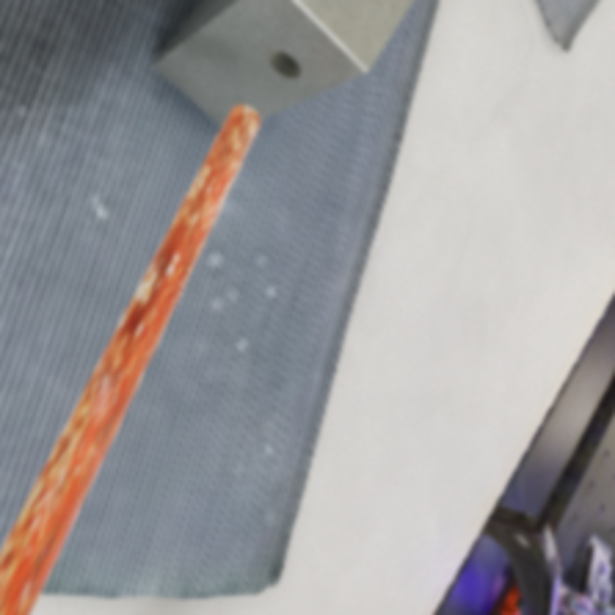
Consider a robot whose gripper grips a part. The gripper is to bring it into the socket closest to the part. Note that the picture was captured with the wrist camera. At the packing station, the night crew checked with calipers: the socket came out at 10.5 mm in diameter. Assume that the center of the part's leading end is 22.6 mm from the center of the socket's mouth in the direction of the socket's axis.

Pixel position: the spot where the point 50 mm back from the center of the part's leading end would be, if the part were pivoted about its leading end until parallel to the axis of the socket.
(141, 266)
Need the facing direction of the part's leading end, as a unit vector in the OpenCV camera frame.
[0.28, -0.65, 0.70]
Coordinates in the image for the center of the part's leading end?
(245, 117)
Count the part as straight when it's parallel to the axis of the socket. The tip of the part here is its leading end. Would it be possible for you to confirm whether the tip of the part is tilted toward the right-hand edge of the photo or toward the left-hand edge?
It is tilted toward the left-hand edge.
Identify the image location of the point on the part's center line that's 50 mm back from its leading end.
(182, 245)
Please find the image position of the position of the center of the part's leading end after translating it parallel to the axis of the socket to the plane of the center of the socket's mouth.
(286, 58)
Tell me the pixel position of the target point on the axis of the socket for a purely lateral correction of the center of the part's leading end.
(243, 123)
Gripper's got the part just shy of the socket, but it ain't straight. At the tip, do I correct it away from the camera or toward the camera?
Toward
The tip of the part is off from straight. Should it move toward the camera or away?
toward
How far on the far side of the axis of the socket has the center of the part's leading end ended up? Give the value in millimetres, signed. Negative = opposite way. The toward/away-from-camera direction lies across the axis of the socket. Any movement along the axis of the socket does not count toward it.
-3
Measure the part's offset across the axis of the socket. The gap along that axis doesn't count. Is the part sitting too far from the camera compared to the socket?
No
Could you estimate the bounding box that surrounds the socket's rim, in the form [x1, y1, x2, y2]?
[268, 51, 300, 78]
